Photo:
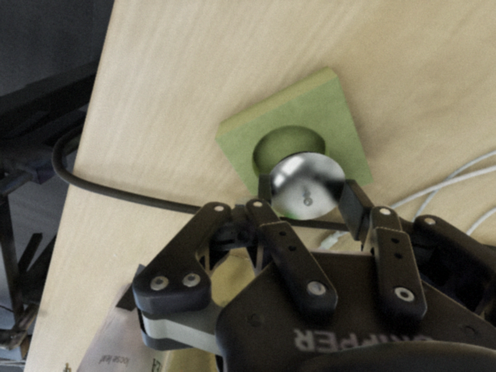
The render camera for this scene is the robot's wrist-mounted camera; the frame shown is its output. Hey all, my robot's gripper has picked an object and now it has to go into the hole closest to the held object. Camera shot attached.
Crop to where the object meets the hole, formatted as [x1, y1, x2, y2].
[210, 60, 390, 240]
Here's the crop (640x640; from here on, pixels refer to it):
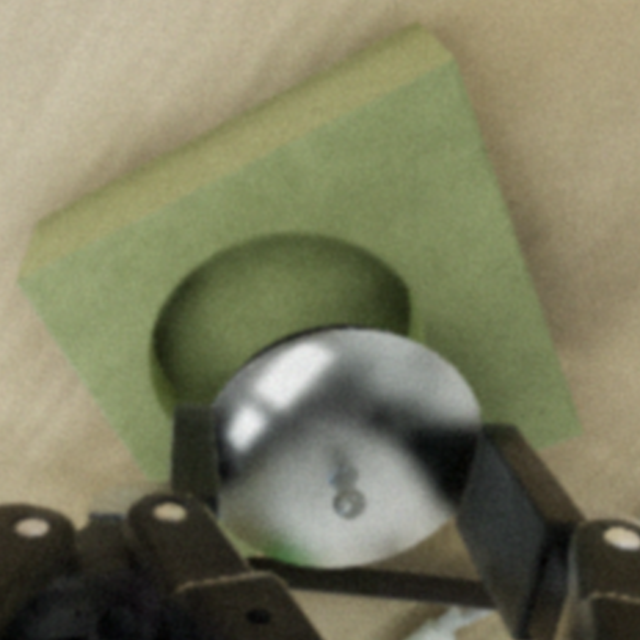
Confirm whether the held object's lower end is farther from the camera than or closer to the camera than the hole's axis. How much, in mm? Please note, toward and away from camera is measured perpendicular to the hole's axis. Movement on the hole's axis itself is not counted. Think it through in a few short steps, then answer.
Leading end at (332, 435), hole at (284, 361)
Gap along the axis ≈ 20.4 mm
Pushed straight in, it lands at (320, 380)
Its miss has a component of 25.8 px farther from the camera
Scale that way ≈ 4.22 px/mm
Offset = 25.8 / 4.22 = 6.1 mm
Answer: 6.1 mm farther
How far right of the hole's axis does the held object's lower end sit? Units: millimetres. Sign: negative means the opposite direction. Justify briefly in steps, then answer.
Leading end at (332, 435), hole at (284, 361)
Gap along the axis ≈ 20.4 mm
Pushed straight in, it lands at (320, 380)
Its miss has a component of 31.5 px right
Scale that way ≈ 5.01 px/mm
Offset = 31.5 / 5.01 = 6.3 mm
Answer: +6.3
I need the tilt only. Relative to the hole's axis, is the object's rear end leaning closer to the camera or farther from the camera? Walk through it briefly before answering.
Leading end at (332, 435)
20 mm back along its center line: (348, 497)
If it were straight, that would be at (347, 501)
The difference has a component of 3.7 px closer to the camera
At about 4.63 px/mm, that's 3.7 / 4.63 = 0.8 mm
Its rear end leans asin(0.8 / 20) = 2° that way, so its leading end points farther from the camera
Answer: closer
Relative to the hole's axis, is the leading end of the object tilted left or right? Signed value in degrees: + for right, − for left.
-1
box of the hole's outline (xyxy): [149, 232, 424, 470]
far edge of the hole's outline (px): (306, 468)
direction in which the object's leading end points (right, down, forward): [0.05, -0.53, 0.85]
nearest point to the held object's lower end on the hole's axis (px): (293, 415)
